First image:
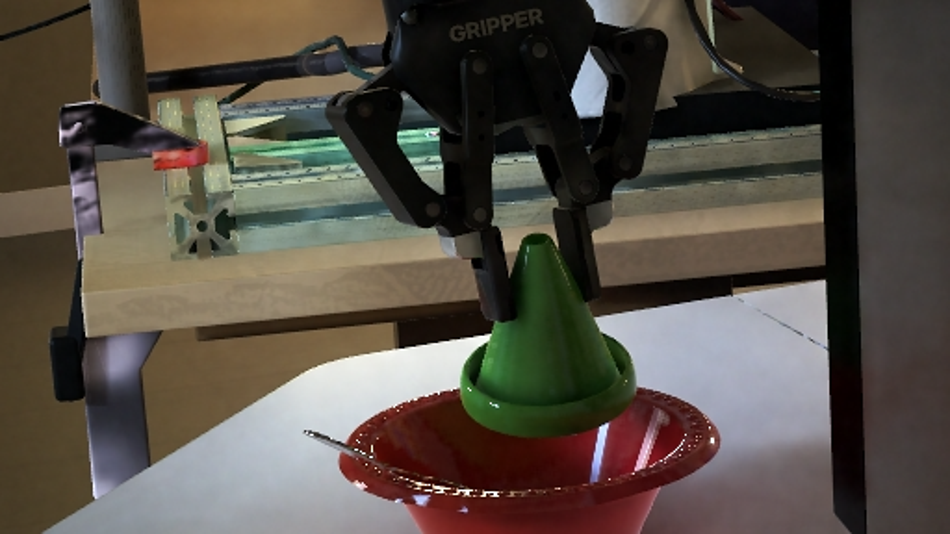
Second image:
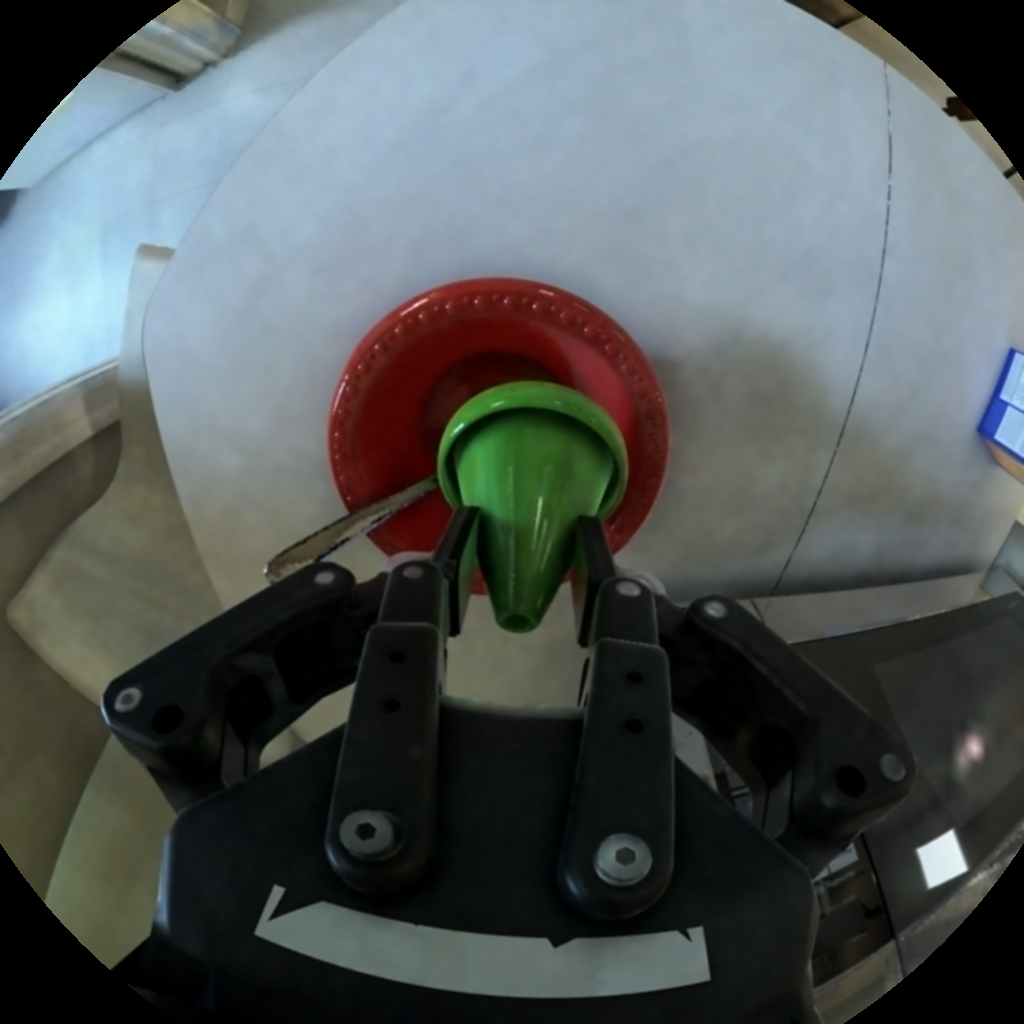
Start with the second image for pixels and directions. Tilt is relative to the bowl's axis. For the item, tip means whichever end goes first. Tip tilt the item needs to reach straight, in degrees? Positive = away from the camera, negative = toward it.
+12°

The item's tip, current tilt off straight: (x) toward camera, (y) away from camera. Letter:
x

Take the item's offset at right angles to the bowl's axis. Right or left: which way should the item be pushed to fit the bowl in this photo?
It should be pushed to the left.

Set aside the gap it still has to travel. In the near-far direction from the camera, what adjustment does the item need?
Move it farther from the camera.

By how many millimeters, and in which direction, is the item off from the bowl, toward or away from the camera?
8 mm toward the camera

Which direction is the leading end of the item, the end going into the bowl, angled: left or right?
right
